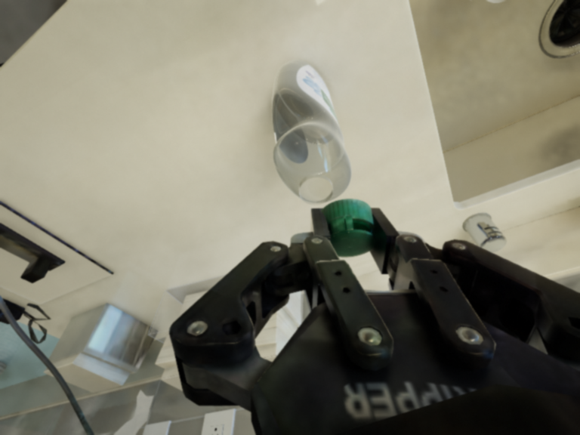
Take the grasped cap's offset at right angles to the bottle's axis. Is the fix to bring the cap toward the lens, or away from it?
Away from the lens, 4.1 mm.
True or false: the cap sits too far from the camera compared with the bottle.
False
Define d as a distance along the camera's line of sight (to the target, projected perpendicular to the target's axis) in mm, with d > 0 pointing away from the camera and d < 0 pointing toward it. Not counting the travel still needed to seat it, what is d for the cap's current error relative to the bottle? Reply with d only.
-4.1
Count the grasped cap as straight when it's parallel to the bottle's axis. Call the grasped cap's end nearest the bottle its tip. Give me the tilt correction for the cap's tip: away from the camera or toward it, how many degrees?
Away from the camera, 14°
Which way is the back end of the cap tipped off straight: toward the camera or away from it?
The back end is tipped away from the camera.
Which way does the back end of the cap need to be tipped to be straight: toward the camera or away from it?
The back end needs to be tipped toward the camera.
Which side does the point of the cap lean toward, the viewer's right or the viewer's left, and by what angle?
The viewer's right, 3°
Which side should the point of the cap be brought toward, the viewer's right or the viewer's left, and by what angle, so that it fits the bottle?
The viewer's left, 3°
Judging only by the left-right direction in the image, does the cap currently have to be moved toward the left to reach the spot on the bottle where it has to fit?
Yes
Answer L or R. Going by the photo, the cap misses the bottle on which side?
R
